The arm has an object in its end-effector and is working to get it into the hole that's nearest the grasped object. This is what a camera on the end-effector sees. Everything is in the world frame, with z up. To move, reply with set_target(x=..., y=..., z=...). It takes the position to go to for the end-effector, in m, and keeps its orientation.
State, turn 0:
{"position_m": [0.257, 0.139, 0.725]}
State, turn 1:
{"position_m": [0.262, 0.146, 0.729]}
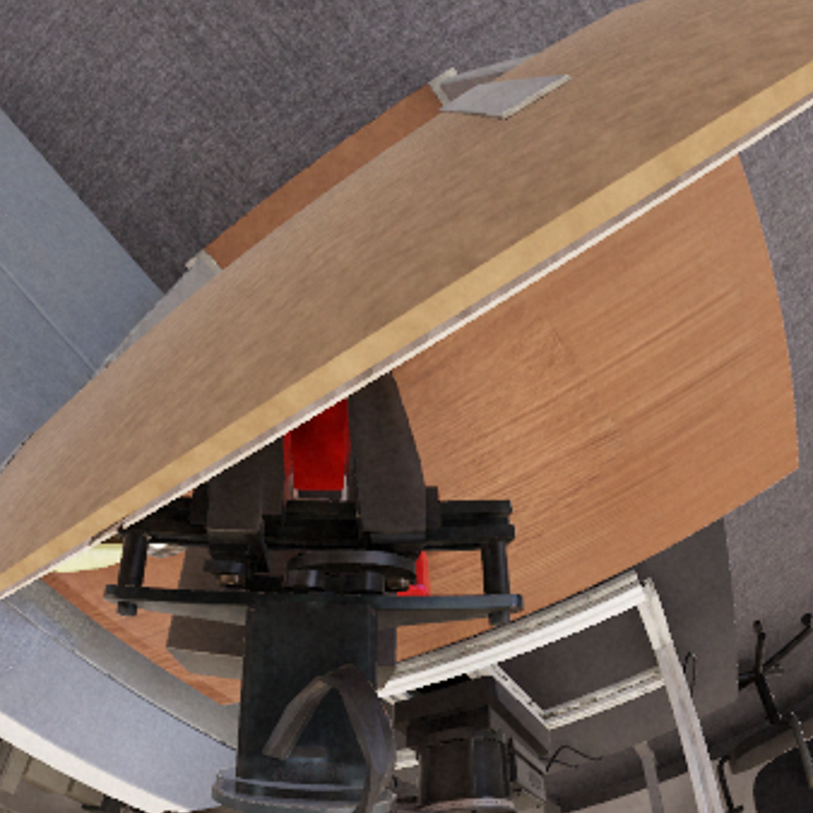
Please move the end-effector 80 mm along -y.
set_target(x=0.262, y=0.066, z=0.729)
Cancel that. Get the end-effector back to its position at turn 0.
set_target(x=0.257, y=0.139, z=0.725)
